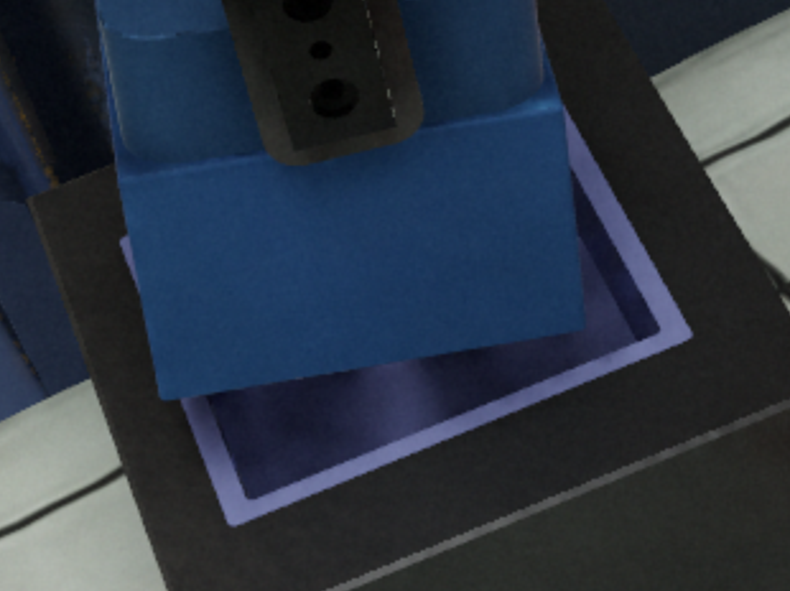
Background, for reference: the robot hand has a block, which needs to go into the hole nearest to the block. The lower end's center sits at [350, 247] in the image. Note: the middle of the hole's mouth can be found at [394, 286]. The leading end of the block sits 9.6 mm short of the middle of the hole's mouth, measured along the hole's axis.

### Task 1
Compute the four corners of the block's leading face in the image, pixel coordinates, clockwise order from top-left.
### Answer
[129, 169], [521, 105], [588, 331], [160, 403]
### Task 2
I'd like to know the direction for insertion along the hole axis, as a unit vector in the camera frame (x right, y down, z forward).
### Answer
[0.22, 0.70, 0.68]
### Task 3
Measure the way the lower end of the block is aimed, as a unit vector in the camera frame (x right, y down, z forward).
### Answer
[0.07, 0.79, 0.61]
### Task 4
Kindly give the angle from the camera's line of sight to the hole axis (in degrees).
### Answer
50°
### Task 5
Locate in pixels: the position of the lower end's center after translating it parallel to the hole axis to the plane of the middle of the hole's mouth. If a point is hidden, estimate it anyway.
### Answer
[367, 293]
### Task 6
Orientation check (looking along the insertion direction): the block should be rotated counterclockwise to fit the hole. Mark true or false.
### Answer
True
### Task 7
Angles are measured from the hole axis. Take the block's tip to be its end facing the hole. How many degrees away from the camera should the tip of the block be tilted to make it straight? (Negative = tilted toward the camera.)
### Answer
4°
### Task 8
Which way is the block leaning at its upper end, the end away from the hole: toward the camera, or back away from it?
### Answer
Back away from it
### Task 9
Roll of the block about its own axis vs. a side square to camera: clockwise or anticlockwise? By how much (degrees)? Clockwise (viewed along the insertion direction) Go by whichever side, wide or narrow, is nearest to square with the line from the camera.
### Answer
anticlockwise, 2°
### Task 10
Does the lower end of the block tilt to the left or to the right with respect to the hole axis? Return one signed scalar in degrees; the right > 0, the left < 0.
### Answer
-10
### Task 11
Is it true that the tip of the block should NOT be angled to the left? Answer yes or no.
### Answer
yes
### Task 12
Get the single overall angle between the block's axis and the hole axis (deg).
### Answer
11°
